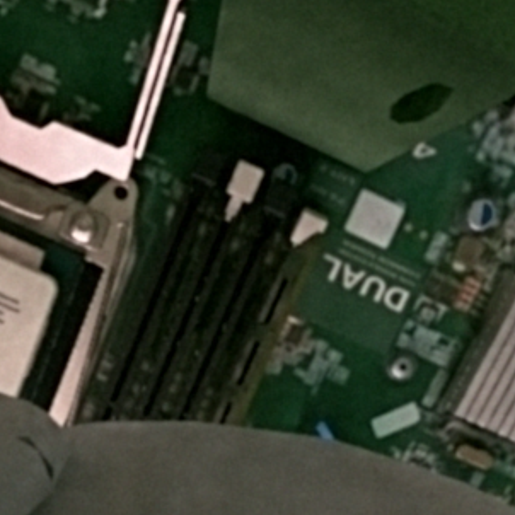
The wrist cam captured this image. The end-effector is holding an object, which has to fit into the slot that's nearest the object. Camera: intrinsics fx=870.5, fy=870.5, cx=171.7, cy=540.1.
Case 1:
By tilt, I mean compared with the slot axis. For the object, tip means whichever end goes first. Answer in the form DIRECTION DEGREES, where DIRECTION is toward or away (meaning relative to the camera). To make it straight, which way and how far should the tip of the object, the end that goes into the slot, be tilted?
toward 6

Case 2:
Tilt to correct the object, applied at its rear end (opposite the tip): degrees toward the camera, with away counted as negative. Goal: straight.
-6°

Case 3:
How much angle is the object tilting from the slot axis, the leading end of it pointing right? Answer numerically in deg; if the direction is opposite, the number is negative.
0

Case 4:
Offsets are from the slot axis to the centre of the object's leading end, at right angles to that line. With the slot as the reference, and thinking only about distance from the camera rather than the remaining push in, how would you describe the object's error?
Further from the camera than the target

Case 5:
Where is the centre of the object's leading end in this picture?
x=307, y=240

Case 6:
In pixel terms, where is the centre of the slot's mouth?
x=417, y=105

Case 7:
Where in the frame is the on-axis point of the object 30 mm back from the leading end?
x=243, y=383

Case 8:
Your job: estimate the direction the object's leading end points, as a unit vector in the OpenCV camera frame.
[0.40, -0.90, -0.18]

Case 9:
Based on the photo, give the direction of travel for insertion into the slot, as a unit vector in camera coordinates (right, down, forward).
[0.39, -0.88, -0.27]

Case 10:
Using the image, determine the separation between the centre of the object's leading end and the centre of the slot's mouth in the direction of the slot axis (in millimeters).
28.3 mm

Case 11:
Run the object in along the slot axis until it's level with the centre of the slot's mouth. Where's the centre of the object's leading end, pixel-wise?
x=373, y=92

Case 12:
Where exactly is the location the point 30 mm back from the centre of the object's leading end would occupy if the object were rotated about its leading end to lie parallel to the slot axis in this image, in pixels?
x=243, y=382
